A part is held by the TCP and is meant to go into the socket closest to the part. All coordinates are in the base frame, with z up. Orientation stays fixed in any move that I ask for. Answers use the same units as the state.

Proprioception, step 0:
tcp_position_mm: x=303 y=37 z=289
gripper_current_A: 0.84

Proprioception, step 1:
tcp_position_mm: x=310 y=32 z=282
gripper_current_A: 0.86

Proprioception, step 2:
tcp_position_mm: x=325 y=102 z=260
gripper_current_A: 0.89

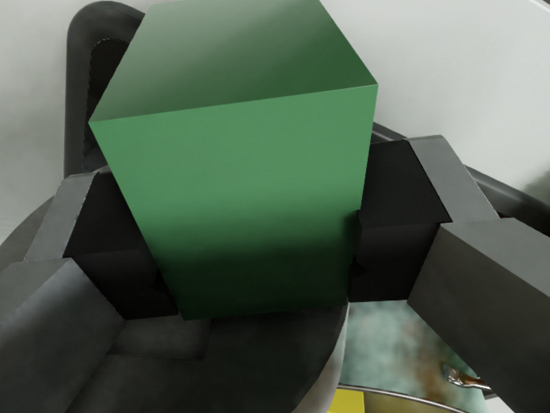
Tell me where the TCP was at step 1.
x=310 y=32 z=282
